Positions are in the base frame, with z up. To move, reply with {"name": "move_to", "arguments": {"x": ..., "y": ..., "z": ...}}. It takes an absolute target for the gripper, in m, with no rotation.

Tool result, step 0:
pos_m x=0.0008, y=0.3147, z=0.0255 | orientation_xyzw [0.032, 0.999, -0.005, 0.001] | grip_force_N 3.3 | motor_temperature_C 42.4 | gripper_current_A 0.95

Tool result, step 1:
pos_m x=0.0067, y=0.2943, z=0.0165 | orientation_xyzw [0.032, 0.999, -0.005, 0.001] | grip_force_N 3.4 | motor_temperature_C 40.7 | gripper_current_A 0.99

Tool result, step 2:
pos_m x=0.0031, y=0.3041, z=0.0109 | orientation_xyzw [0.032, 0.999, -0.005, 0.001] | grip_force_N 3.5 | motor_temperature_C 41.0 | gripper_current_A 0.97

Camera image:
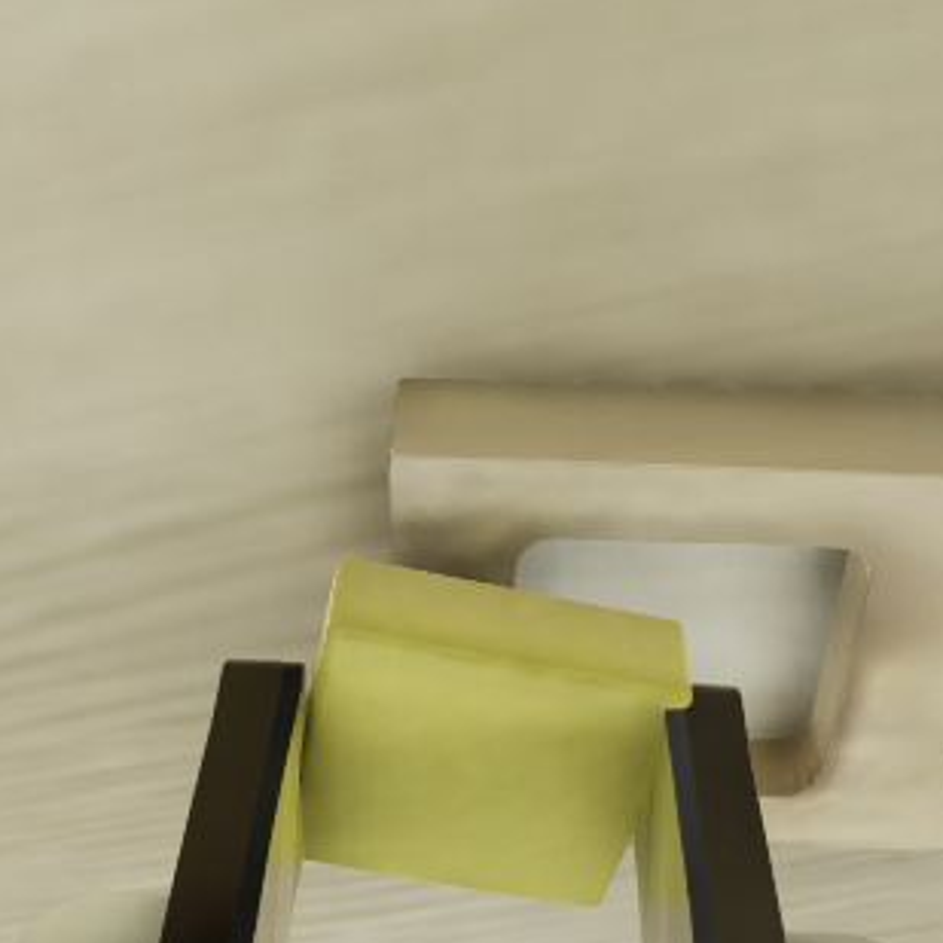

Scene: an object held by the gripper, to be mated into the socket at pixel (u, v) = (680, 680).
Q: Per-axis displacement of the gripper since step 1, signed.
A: x=-0.0036, y=0.0098, z=-0.0056

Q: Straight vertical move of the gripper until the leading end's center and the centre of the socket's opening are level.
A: {"name": "move_to", "arguments": {"x": 0.0031, "y": 0.3041, "z": -0.0008}}
